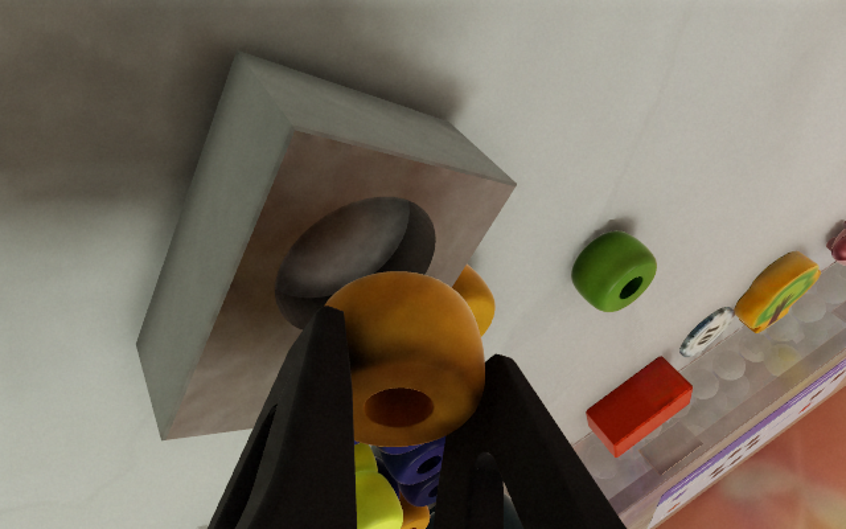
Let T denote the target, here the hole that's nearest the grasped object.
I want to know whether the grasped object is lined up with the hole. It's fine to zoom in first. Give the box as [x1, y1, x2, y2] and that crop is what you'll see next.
[190, 180, 500, 490]
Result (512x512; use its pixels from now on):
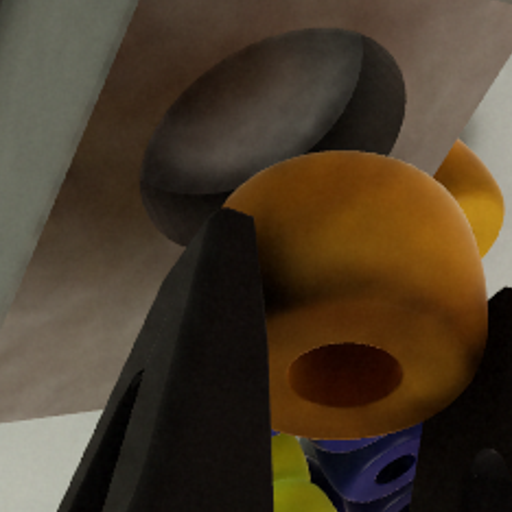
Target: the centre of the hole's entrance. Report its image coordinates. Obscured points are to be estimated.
[281, 148]
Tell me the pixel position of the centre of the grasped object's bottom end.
[339, 228]
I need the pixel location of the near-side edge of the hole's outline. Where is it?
[220, 60]
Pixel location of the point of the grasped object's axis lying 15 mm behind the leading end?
[343, 345]
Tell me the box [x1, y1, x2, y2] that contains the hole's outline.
[139, 28, 405, 253]
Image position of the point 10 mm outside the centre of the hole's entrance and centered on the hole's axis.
[320, 206]
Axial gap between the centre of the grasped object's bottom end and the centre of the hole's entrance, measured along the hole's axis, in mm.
14.0 mm
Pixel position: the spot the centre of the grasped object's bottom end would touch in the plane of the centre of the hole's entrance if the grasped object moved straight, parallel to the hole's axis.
[283, 146]
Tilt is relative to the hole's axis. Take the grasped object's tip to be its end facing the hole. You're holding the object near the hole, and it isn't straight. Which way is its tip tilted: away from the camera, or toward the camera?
away
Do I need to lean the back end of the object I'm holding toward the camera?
No.
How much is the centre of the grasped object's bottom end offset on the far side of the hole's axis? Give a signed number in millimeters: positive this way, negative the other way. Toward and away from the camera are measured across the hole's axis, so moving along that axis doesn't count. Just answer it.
-0.2
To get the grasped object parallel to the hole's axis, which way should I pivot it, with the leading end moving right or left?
left
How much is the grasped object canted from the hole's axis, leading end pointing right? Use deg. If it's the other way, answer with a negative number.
24
